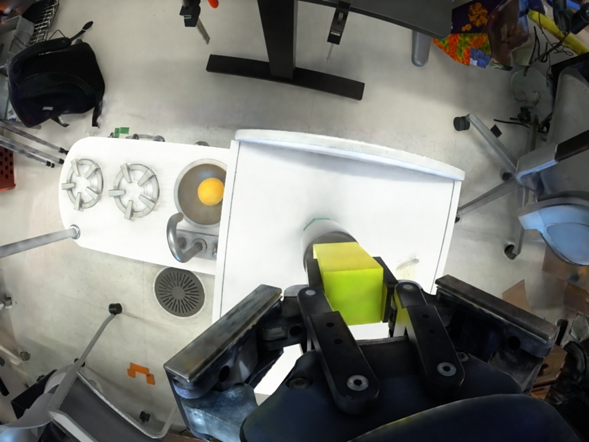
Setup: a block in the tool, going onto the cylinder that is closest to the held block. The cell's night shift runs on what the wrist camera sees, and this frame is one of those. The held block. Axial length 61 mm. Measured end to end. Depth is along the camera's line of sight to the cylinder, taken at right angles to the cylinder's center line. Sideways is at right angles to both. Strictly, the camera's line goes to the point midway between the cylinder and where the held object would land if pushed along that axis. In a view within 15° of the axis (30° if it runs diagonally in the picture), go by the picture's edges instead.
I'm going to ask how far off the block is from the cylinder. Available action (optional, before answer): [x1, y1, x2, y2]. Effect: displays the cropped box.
[290, 180, 430, 320]
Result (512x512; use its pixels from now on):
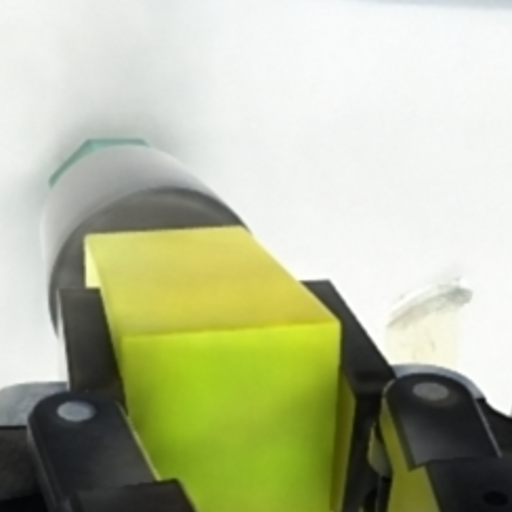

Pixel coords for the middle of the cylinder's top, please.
(161, 299)

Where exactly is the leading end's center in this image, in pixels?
(166, 308)

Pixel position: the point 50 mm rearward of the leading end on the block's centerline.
(217, 406)

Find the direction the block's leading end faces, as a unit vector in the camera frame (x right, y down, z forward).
[-0.02, -0.14, 0.99]

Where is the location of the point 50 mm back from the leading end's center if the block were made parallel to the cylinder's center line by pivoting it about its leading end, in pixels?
(216, 409)

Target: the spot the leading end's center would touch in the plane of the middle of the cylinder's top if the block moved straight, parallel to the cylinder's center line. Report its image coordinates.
(157, 290)

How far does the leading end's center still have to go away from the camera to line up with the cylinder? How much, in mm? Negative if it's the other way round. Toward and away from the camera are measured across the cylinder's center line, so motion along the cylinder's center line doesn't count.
+2.0

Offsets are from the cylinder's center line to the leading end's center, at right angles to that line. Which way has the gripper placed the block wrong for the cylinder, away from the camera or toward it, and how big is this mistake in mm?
Toward the camera, 2.0 mm.

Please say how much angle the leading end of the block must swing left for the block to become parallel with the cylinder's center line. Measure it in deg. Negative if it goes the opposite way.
0
